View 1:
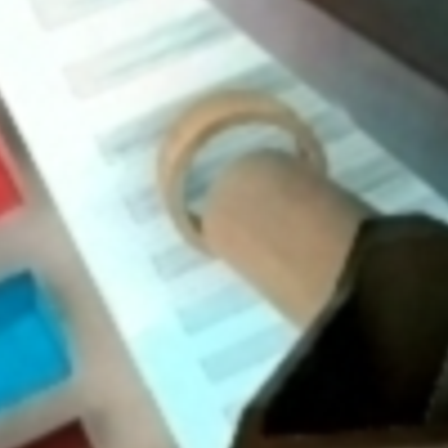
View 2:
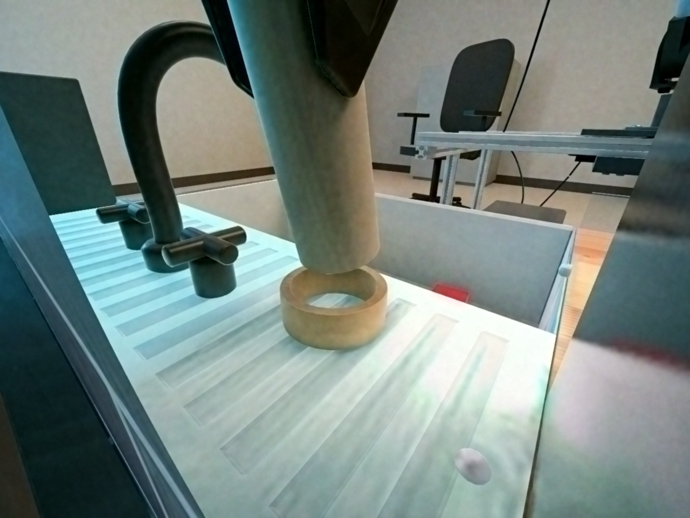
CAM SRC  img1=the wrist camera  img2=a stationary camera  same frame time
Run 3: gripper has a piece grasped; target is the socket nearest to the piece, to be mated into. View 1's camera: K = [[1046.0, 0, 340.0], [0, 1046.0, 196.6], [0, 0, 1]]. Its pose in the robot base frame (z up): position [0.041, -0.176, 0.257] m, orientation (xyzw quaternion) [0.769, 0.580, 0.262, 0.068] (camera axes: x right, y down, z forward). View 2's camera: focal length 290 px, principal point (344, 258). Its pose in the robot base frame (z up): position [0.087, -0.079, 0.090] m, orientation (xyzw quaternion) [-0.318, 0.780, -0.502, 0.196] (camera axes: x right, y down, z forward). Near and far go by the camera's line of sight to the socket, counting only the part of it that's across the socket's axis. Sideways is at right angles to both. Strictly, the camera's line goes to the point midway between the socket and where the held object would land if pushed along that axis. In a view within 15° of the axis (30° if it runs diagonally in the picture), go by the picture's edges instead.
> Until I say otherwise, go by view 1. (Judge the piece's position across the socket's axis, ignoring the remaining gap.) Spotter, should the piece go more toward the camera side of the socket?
No

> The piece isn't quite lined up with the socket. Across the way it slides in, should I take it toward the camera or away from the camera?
away

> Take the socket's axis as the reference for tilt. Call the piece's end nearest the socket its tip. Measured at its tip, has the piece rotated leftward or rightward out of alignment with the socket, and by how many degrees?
Leftward, 11.8°

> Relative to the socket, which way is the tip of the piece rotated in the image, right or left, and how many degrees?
Left, 11.8 degrees

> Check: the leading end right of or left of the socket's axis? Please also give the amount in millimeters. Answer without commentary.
left, 1 mm

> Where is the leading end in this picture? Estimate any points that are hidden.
(259, 208)

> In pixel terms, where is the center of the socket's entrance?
(250, 188)

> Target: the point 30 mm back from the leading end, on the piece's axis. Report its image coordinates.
(325, 259)

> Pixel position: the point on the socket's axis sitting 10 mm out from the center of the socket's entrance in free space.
(261, 205)

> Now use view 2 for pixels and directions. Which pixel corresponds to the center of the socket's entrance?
(334, 283)

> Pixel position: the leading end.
(339, 250)

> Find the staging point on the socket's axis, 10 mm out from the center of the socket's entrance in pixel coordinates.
(334, 259)

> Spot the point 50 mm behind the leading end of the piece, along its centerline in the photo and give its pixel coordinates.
(309, 91)

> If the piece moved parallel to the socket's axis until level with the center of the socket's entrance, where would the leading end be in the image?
(339, 283)

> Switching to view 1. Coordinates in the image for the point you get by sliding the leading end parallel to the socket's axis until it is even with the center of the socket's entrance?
(244, 184)
